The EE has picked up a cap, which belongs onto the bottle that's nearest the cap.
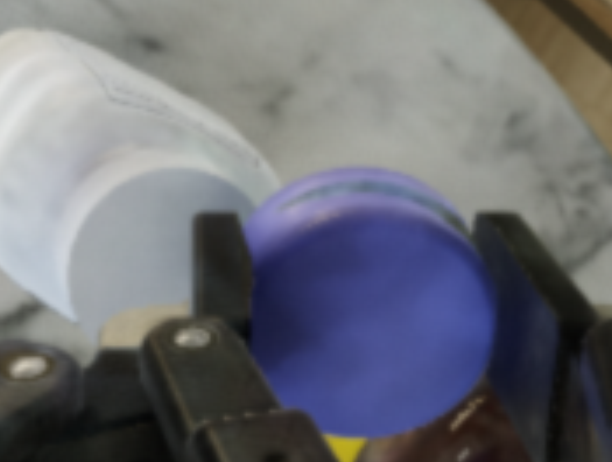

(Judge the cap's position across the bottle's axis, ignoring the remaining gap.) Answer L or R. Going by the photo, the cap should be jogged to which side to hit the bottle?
L
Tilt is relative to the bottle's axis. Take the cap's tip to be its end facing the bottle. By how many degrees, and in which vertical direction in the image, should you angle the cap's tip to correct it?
15.0° down
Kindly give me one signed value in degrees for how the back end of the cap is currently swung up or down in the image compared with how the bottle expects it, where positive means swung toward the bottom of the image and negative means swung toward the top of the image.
+15.0°
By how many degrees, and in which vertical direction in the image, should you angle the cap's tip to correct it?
15.0° down
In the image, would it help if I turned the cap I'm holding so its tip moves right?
No
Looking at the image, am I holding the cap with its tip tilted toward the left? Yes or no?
No
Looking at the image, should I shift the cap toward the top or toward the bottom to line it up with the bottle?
Shift it toward the bottom of the image.
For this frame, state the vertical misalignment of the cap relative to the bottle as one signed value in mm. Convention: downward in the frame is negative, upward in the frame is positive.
+1.8 mm
